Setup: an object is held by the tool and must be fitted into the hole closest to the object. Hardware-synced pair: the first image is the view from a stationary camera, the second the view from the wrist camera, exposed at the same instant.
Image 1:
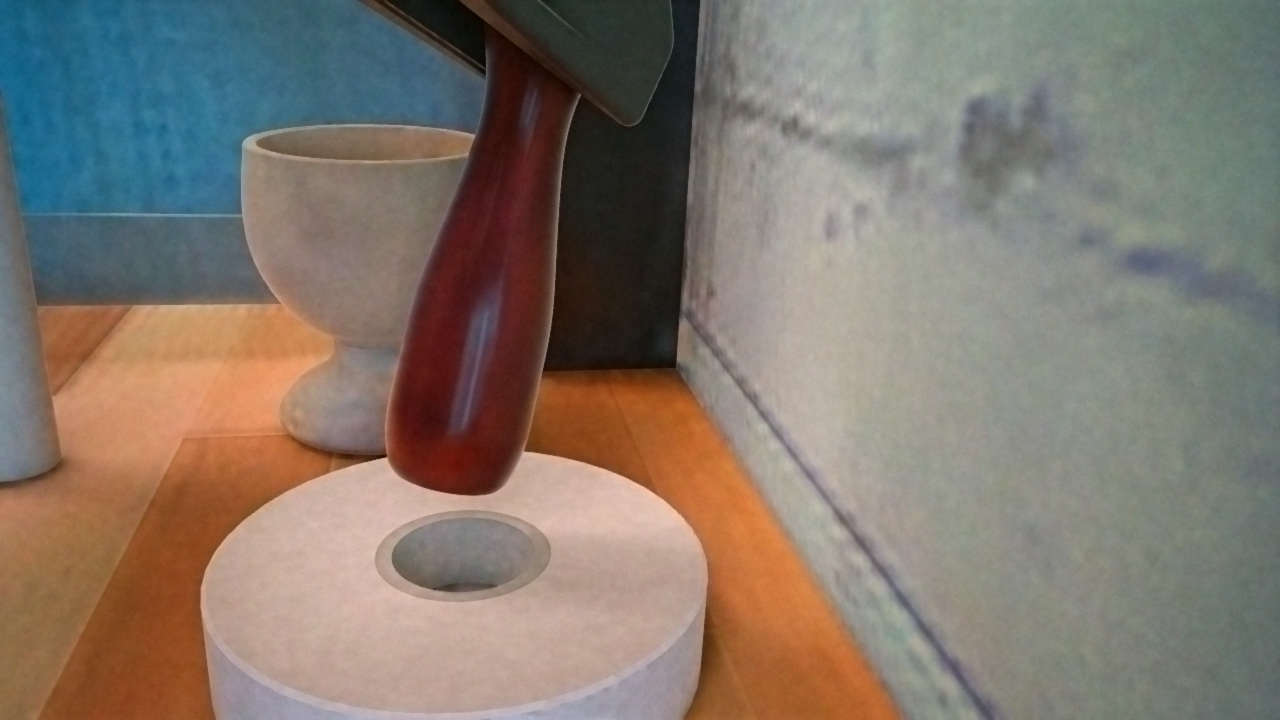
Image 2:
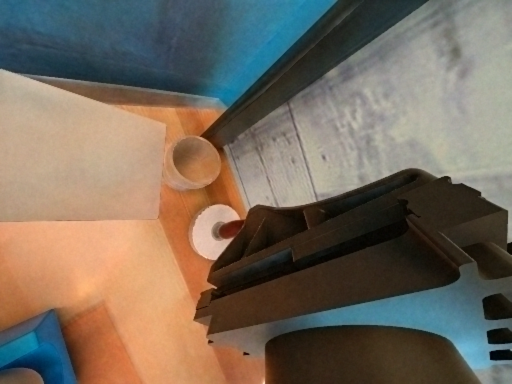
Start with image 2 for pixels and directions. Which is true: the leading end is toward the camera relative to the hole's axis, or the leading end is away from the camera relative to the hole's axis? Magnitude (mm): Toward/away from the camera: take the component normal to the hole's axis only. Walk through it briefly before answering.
Image 2: leading end at (223, 232), hole at (220, 231)
Image 1: leading end at (446, 475), hole at (464, 552)
Let g be the gap along the axis, d the offset away from image 2's camera, and s the offset downward in image 2
s ≈ 0.8 mm
In image 2 it looks 3.5 mm out along the axis: 0.46 g + 0.89 d = 3.5
In image 1 it looks 10.1 mm out along the axis: 0.86 g - 0.28 d - 0.43 s = 10.1
Solving: g = 11.5 mm, d = -2.0 mm
Answer: Toward, 2.0 mm
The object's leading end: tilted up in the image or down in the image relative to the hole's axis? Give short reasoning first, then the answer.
Leading end at (223, 232)
30 mm back along its center line: (240, 227)
If it were straight, that would be at (237, 234)
The difference has a component of 7.5 px up in the image
At about 0.99 px/mm, that's 7.5 / 0.99 = 7.6 mm
Its back end leans asin(7.6 / 30) = 15° that way, so its leading end points down in the image
Answer: Down
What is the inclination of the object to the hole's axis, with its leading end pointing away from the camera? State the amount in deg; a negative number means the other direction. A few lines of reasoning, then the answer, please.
Leading end at (223, 232)
30 mm back along its center line: (240, 227)
If it were straight, that would be at (237, 234)
The difference has a component of 2.4 px away from the camera
At about 0.8 px/mm, that's 2.4 / 0.8 = 3.0 mm
Its back end leans asin(3.0 / 30) = 6° that way, so its leading end points toward the camera
Answer: -6
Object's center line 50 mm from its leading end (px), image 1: (530, 99)
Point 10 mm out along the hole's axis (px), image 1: (463, 487)
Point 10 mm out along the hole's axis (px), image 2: (224, 231)
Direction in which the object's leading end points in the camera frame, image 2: [-0.73, 0.34, 0.60]
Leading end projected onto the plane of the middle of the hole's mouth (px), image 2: (218, 231)
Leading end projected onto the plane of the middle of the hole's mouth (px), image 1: (448, 551)
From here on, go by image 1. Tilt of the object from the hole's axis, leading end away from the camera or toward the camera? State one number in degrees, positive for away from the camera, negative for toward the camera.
-9
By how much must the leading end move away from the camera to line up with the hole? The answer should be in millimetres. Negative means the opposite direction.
-0.4
